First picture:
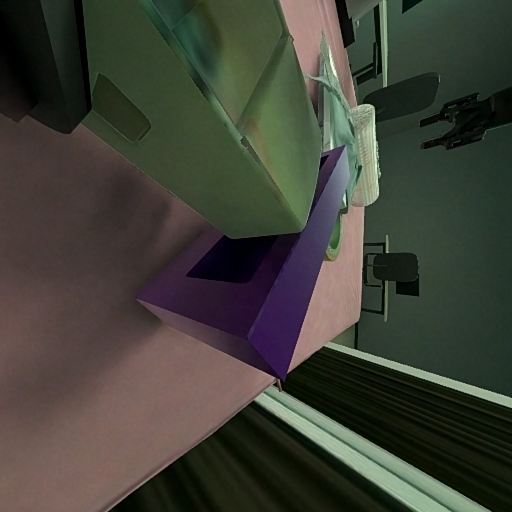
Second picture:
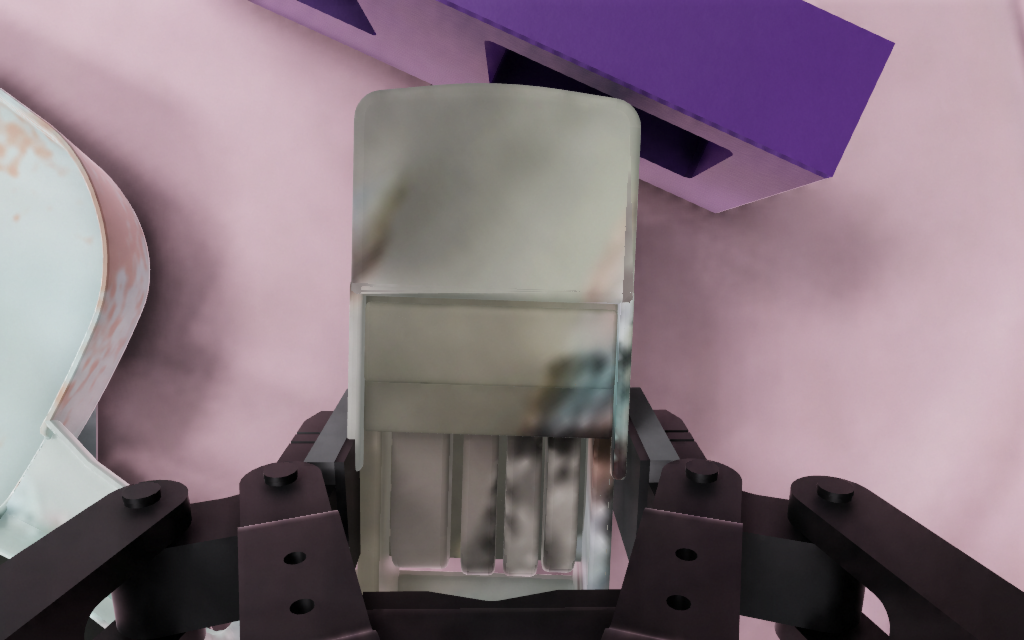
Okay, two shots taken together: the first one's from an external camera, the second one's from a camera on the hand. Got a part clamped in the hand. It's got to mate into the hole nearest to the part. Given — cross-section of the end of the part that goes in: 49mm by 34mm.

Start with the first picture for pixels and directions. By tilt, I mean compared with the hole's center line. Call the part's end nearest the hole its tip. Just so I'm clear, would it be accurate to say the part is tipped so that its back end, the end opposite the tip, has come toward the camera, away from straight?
Yes

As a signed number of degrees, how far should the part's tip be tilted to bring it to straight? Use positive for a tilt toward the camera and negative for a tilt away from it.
+18°

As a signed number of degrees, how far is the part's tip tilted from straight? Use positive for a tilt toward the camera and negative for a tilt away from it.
-18°

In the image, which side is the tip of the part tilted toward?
Right

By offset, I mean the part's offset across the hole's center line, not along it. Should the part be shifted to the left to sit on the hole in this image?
Yes

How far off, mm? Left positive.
-22.4 mm

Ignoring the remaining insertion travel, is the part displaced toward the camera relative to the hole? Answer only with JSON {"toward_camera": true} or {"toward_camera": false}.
{"toward_camera": false}

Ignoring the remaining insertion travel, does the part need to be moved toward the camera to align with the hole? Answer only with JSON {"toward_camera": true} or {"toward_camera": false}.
{"toward_camera": true}

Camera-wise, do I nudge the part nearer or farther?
nearer
